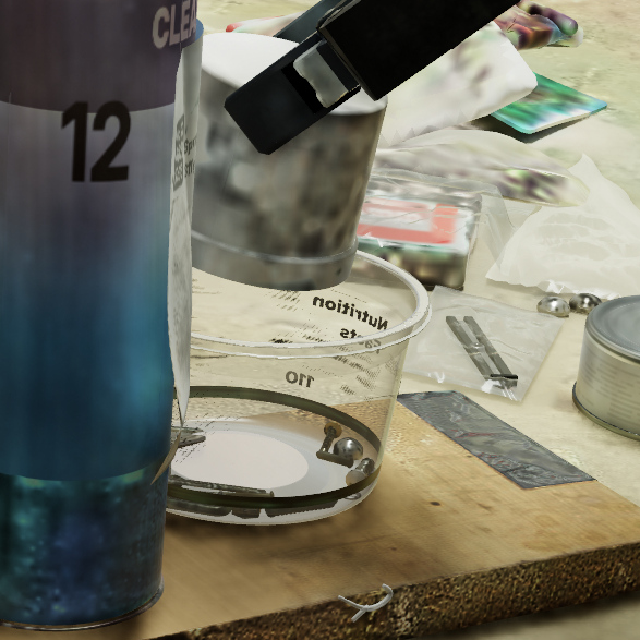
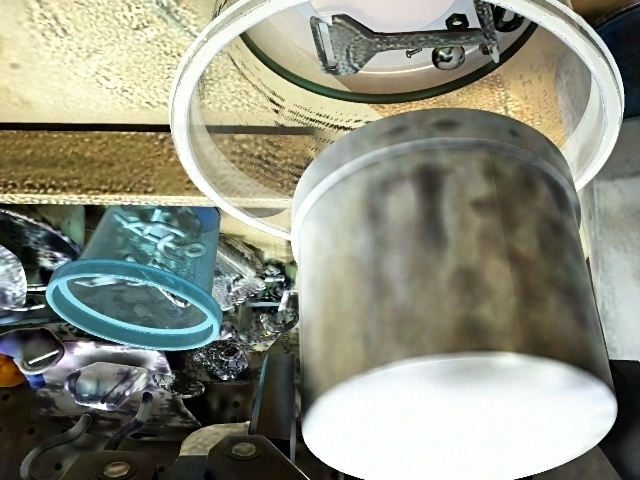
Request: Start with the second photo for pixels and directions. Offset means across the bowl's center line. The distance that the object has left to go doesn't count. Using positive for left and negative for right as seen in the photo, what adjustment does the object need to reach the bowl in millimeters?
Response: +10.3 mm

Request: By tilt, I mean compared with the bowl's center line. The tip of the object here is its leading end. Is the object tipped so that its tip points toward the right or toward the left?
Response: Its tip points toward the left.

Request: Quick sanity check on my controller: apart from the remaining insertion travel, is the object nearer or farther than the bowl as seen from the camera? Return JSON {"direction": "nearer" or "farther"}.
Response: {"direction": "farther"}

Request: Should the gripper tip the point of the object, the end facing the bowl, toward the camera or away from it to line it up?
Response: Toward the camera

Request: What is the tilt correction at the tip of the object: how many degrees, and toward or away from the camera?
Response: 9° toward the camera
